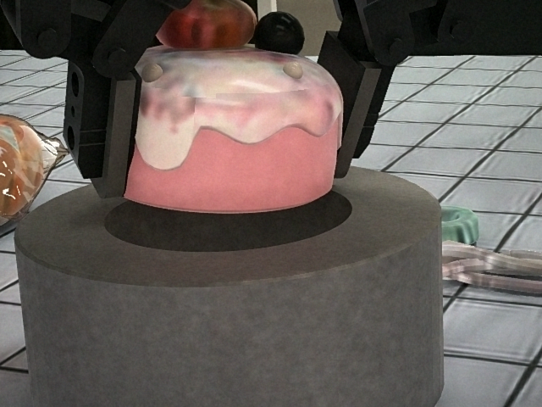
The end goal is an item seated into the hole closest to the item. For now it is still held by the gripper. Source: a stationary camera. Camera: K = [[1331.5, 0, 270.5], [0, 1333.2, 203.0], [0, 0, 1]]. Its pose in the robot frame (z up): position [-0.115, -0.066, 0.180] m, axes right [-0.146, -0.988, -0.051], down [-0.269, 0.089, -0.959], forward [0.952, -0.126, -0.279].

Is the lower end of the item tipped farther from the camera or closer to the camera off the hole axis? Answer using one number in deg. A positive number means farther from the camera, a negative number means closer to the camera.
-1.3
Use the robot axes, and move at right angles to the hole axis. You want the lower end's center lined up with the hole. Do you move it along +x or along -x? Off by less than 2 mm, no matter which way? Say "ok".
-x
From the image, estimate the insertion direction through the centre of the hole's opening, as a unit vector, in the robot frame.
[0.00, 0.00, -1.00]
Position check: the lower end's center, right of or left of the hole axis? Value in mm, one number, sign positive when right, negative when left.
-2.4
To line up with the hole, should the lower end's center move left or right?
right
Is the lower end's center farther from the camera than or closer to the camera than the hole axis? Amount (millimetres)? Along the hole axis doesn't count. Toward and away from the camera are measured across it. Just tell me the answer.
4.4 mm farther
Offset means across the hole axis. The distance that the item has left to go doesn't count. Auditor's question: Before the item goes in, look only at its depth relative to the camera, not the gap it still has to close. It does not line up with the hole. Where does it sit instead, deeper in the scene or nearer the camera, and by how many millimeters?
Deeper in the scene, 4.4 mm
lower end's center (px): (217, 186)
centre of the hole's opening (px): (228, 212)
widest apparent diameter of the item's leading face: 223 px
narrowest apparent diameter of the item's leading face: 55 px
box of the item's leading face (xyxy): [105, 161, 328, 216]
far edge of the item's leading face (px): (216, 161)
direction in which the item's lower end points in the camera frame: [-0.04, 0.97, 0.25]
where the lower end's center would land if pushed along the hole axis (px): (219, 208)
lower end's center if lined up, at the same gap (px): (226, 190)
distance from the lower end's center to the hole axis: 5.0 mm
